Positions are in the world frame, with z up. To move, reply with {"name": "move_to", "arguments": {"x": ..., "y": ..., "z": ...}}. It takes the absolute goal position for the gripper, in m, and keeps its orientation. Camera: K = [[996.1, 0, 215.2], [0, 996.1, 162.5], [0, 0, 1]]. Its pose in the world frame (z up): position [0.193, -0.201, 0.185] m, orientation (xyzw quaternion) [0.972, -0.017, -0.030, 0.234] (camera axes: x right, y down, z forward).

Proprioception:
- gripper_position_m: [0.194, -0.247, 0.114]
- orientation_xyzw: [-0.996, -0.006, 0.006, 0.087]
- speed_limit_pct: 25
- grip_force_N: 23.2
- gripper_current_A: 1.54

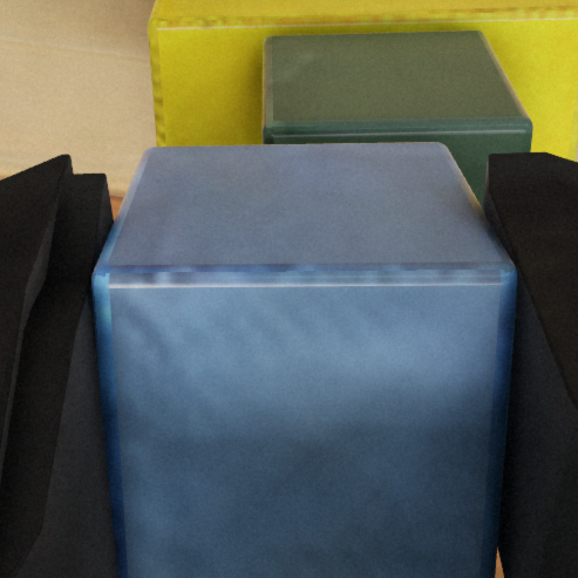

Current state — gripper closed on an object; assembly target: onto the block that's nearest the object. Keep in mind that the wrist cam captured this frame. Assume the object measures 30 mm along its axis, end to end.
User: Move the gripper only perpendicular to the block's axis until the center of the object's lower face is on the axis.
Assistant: {"name": "move_to", "arguments": {"x": 0.206, "y": -0.251, "z": 0.114}}
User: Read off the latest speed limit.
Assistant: 25%
